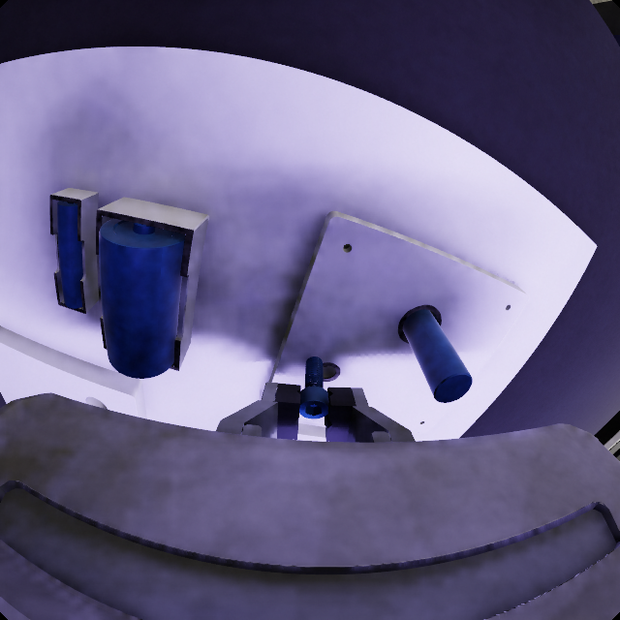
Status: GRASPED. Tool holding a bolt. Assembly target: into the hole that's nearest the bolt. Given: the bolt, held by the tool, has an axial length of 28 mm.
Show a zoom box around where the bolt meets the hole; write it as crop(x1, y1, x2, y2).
crop(260, 330, 360, 430)
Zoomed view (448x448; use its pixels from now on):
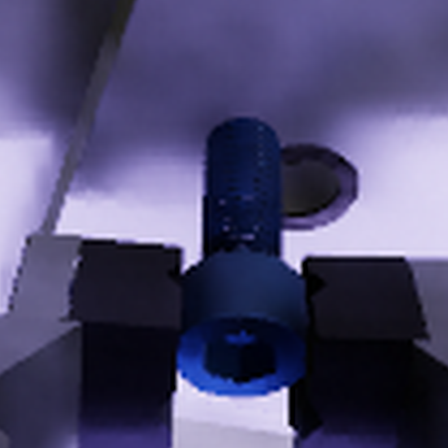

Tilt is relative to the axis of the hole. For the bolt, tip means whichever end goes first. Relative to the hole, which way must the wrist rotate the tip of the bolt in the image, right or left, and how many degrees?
Left, 3.7 degrees

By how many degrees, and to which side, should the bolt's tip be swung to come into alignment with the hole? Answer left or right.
3.7 degrees, left

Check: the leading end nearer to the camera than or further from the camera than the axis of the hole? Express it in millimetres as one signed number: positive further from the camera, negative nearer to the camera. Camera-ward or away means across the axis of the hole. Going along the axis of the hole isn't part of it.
-7.8

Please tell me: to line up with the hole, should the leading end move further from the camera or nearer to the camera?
Further

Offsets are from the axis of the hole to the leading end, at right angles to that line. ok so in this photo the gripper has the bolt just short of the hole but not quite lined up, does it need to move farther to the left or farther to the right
farther to the right
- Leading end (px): (243, 145)
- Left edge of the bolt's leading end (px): (205, 148)
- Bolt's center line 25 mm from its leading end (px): (240, 334)
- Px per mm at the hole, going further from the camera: 6.6
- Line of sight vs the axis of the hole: 44.6°
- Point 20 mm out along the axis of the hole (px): (317, 331)

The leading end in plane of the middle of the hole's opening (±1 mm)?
Yes
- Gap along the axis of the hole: 0.6 mm
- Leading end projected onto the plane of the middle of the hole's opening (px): (242, 141)
